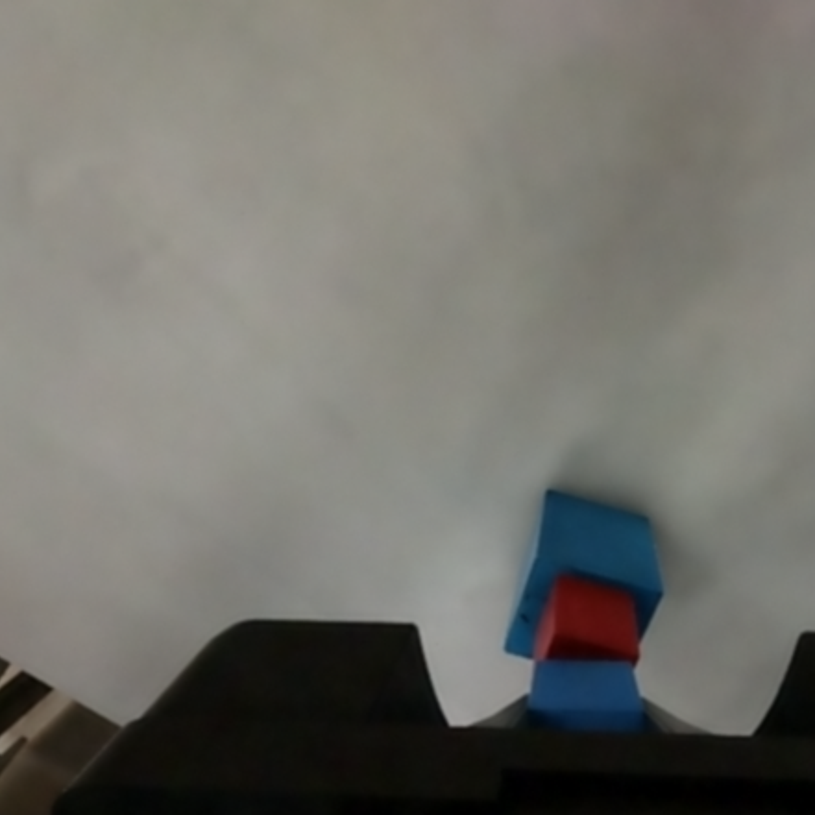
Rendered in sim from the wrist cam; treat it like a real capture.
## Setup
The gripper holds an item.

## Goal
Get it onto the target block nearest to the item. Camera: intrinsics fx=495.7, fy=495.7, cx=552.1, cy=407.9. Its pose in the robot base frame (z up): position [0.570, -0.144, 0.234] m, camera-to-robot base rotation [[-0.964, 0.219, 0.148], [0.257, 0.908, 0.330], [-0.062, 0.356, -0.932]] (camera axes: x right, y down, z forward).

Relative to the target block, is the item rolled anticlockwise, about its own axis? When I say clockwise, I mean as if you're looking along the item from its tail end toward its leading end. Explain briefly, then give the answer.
Across its leading end, its midline runs from [535, 708] to [632, 710]
Matched to the target block, that would run from [537, 693] to [630, 726]
So it's rolled about 18° anticlockwise
Answer: yes

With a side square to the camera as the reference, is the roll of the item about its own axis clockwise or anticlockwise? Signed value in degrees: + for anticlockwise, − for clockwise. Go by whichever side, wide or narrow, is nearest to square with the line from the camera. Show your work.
Across its leading end, its midline runs from [535, 708] to [632, 710]
Square to the camera, that would run from [535, 709] to [632, 709]
So it's rolled about 1° clockwise
Answer: -1

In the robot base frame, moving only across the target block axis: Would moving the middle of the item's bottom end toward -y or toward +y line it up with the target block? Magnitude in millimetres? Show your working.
Move to the right ≈ 0.0 mm, along [-0.97, 0.24, 0.00]
Move further from the camera ≈ -0.2 mm, along [0.24, 0.97, 0.00]
y: 0.0 × 0.24 + -0.2 × 0.97 = -0.2 mm
Answer: 0.2 mm -y

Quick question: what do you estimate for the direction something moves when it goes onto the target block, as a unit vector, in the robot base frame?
[0.00, 0.00, -1.00]

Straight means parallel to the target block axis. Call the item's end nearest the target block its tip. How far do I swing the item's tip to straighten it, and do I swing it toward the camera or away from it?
25°, toward the camera

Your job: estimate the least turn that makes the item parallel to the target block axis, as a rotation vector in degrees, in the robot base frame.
[-24, 7, 0]
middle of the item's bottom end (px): [583, 709]
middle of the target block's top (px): [583, 678]
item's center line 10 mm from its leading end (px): [583, 728]
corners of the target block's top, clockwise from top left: [554, 632], [642, 656], [611, 720], [528, 698]
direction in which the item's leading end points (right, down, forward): [0.05, 0.07, 1.00]
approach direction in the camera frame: [0.06, -0.36, 0.93]
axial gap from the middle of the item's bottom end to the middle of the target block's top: 10.8 mm
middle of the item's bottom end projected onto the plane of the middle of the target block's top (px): [583, 678]
